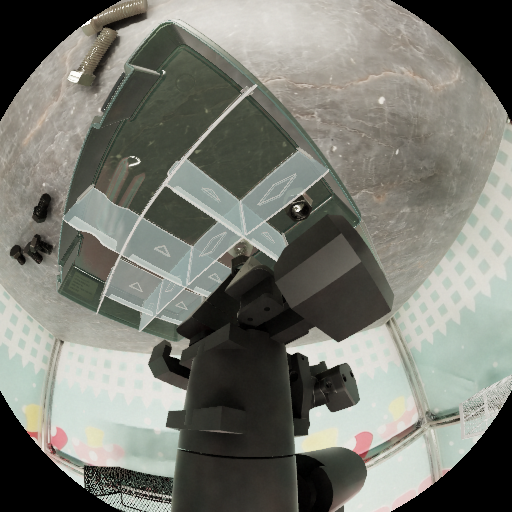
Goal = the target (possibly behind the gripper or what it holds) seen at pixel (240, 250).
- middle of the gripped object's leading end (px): x=241, y=263
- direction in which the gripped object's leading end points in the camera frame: [-0.14, -0.66, 0.74]
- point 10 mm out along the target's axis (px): x=241, y=257
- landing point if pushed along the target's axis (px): x=240, y=252
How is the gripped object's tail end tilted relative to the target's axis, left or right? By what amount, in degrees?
0.6° right
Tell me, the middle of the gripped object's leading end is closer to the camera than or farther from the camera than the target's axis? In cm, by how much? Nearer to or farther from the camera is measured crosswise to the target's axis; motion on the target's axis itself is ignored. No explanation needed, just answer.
0.21 cm farther
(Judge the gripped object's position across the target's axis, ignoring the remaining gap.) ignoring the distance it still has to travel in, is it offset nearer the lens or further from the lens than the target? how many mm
further from the lens, 2.1 mm
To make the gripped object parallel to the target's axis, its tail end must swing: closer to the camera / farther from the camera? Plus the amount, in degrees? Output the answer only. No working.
3.1° farther
